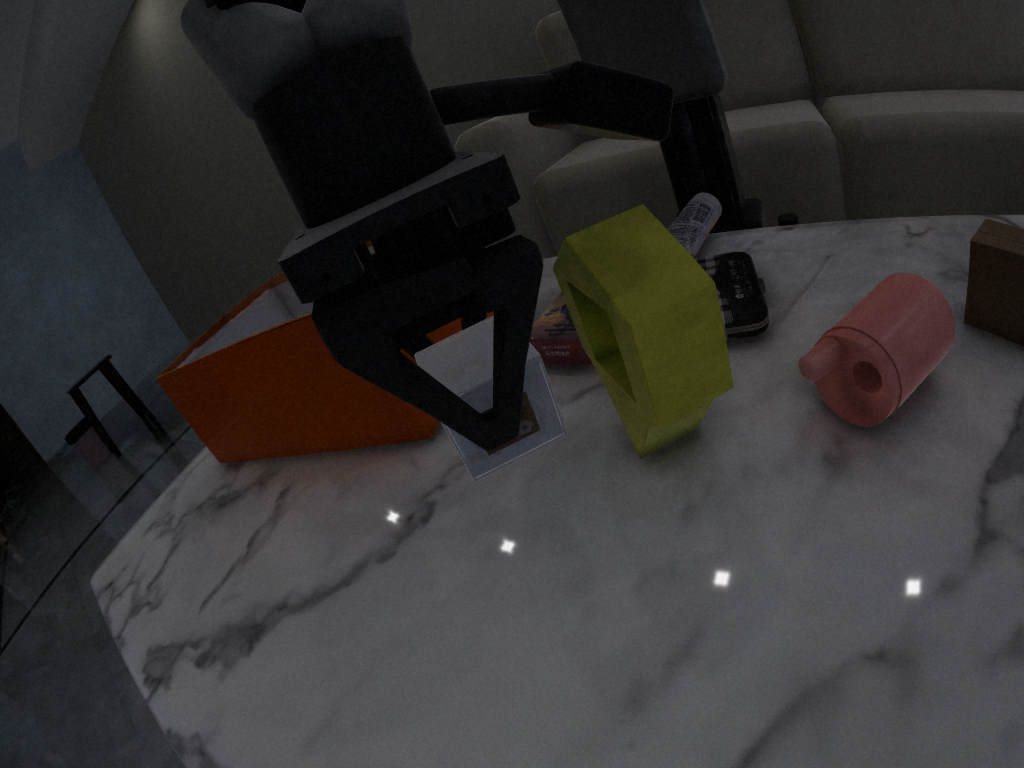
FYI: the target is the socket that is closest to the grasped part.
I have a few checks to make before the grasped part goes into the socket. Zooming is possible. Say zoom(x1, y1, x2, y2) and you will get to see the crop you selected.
zoom(390, 200, 700, 510)
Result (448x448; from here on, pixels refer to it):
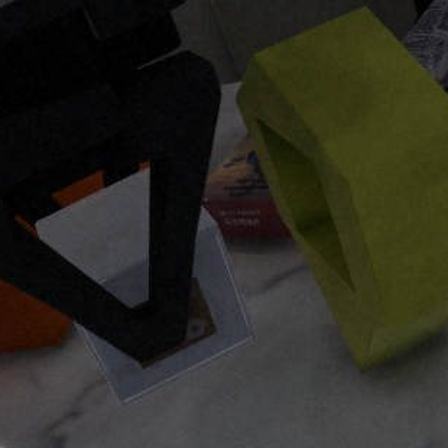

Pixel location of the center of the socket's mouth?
(304, 201)

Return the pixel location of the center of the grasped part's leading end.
(210, 247)

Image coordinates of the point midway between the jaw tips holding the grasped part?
(140, 308)

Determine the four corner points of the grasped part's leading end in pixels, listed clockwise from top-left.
(164, 158), (218, 223), (258, 340), (204, 265)

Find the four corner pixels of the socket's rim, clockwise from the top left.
(254, 116), (314, 161), (356, 293), (297, 231)

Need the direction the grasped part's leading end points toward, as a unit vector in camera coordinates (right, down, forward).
[0.89, -0.44, 0.09]

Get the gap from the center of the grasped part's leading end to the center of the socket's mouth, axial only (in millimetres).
31

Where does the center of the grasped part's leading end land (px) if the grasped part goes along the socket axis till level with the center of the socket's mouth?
(304, 200)

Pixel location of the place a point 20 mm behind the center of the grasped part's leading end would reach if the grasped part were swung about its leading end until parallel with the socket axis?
(149, 278)

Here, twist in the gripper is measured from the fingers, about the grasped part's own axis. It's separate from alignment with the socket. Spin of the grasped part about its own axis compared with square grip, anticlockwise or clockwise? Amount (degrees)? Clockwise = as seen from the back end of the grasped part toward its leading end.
4° clockwise

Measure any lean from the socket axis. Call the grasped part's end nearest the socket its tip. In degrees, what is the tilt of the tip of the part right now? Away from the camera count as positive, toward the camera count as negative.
+4°

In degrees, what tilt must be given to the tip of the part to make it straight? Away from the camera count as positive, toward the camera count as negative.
-4°

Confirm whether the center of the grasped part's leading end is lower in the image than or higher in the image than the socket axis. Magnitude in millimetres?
0 mm

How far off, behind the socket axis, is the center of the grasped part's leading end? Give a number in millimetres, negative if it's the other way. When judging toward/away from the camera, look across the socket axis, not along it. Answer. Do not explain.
0

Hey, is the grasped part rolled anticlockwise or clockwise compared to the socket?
Clockwise

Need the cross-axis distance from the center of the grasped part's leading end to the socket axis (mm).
0
